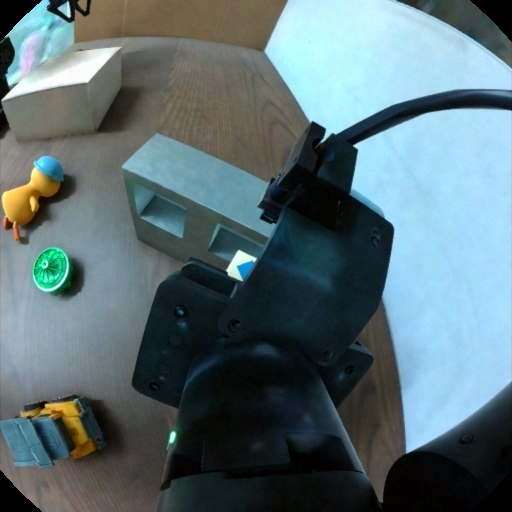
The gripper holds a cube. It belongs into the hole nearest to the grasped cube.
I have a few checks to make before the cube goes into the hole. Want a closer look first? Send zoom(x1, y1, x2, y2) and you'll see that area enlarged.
zoom(130, 160, 360, 390)
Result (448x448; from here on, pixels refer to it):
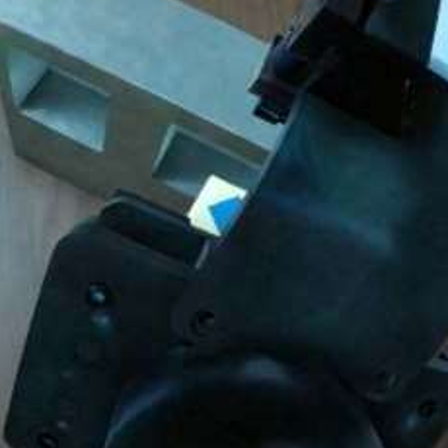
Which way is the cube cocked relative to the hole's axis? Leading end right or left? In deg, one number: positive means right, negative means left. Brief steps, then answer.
Leading end at (251, 222)
10 mm back along its center line: (243, 243)
If it were straight, that would be at (243, 243)
The difference has a component of 0.2 px right
At about 2.47 px/mm, that's 0.2 / 2.47 = 0.1 mm
Its rear end leans asin(0.1 / 10) = 1° that way, so its leading end points left
So: -1
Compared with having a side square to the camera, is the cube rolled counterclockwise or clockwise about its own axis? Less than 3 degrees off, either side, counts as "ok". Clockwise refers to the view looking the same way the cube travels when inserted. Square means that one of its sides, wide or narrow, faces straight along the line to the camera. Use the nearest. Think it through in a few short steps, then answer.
Across its leading end, its midline runs from (197, 197) to (303, 245)
Square to the camera, that would run from (196, 202) to (307, 242)
So it's rolled about 11° clockwise
So: Clockwise
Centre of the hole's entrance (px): (212, 178)
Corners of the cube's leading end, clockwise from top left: (211, 173), (330, 228), (281, 259), (186, 216)
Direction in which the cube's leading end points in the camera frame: [0.32, -0.83, 0.46]
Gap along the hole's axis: 13.5 mm
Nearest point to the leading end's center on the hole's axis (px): (201, 204)
